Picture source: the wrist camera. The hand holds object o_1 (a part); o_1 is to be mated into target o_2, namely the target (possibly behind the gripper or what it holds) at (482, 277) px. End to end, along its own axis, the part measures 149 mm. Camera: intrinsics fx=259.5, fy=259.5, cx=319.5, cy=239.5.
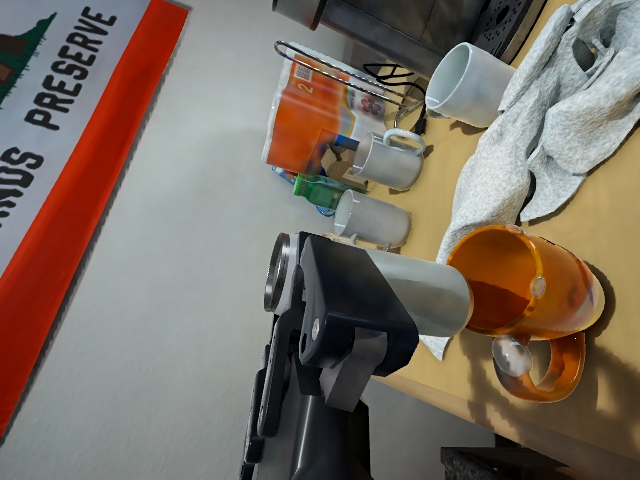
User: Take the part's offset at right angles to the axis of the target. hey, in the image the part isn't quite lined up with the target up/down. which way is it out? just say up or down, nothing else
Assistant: down

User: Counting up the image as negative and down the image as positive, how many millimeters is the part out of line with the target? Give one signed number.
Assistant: +24.6 mm

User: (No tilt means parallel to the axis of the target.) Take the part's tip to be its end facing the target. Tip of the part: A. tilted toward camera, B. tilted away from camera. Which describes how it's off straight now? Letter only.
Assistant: B

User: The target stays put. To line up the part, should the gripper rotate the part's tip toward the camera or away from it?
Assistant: Rotate the tip 2° toward the camera.

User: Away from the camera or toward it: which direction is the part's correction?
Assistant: Toward the camera.

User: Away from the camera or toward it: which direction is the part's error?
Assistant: Away from the camera.

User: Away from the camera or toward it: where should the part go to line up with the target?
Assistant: Toward it
